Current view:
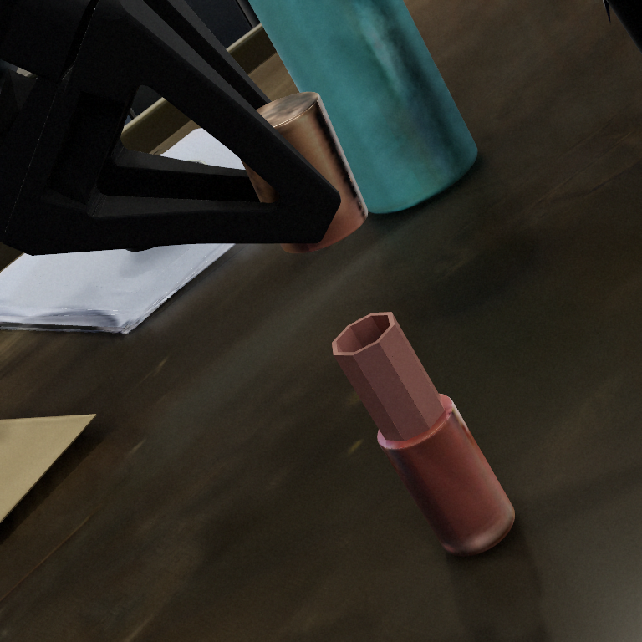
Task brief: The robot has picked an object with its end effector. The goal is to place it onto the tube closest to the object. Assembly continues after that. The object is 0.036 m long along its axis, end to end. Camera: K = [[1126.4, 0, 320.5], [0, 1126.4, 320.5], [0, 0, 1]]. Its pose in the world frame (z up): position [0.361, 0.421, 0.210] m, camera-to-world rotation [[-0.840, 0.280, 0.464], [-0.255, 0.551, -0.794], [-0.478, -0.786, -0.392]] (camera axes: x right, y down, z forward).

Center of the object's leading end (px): (325, 229)
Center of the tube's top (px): (362, 333)
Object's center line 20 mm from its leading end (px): (296, 165)
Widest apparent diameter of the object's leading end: 94 px
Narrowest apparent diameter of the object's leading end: 33 px
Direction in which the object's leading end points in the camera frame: [0.38, 0.82, 0.42]
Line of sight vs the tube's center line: 65 degrees
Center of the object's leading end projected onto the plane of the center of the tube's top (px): (375, 316)
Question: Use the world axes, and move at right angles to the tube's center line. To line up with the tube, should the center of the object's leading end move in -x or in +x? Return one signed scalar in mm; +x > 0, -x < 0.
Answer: 2.2
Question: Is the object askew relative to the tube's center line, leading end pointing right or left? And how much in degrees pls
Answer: 6 degrees left
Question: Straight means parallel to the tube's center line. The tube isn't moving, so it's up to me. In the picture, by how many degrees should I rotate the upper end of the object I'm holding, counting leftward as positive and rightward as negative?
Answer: 6°
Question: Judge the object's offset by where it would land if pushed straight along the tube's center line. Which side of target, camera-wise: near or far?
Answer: Far.
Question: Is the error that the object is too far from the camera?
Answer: Yes
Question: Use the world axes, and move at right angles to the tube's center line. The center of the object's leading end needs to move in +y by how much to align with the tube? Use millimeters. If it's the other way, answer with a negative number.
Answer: 7.7
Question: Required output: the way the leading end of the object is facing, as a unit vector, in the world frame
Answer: [0.10, 0.02, -0.99]
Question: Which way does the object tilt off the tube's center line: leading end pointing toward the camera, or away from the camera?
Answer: Away
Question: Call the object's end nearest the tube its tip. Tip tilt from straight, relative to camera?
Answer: 2° away from the camera.
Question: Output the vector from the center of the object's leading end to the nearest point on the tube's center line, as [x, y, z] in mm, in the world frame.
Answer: [2.2, 7.7, 0.0]
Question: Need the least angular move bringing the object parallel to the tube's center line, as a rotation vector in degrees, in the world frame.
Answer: [-1, 6, 0]
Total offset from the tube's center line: 8.1 mm
